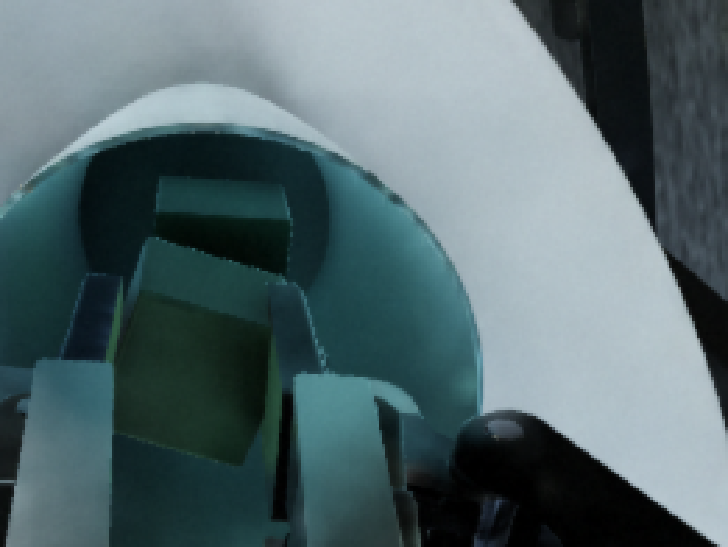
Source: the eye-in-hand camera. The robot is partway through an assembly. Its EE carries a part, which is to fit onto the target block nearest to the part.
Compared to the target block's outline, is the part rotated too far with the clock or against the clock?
with
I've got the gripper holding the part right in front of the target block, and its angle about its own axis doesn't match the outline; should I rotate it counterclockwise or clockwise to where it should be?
Rotate it 14° counterclockwise.
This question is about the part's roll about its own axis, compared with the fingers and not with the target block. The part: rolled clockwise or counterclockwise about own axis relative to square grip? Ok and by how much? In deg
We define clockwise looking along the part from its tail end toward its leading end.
Clockwise, 14°
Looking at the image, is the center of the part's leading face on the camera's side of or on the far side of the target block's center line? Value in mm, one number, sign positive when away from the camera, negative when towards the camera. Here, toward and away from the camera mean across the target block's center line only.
+2.5
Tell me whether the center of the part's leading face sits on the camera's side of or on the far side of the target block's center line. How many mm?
Far side, 2.5 mm
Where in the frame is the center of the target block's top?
(218, 281)
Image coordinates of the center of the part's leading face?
(194, 318)
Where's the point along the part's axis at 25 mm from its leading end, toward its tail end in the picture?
(193, 384)
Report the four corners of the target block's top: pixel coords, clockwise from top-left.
(154, 211), (294, 221), (279, 347), (144, 338)
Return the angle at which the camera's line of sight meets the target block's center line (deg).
22°
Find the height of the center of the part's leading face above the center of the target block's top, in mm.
10.9 mm
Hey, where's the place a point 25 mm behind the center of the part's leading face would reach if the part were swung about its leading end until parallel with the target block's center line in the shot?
(193, 382)
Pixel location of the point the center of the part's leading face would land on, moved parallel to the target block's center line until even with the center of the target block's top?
(194, 294)
